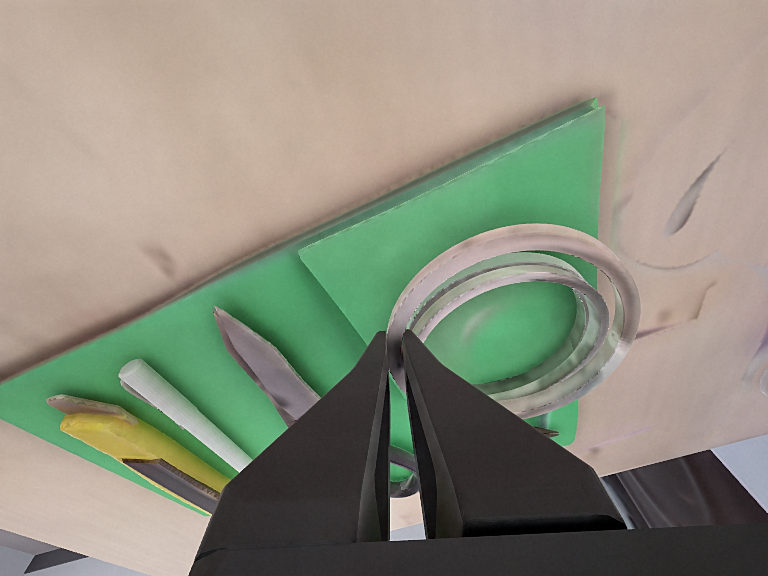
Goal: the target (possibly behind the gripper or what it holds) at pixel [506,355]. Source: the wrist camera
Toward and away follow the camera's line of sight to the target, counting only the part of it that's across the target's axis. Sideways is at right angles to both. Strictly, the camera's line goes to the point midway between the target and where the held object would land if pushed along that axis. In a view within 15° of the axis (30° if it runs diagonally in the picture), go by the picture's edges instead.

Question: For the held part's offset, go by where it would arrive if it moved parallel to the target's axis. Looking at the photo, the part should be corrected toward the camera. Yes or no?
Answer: No
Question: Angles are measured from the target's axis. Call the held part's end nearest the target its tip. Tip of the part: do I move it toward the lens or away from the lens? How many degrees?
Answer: Toward the lens, 3.4°
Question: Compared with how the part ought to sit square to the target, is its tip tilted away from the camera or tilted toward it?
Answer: Away from the camera
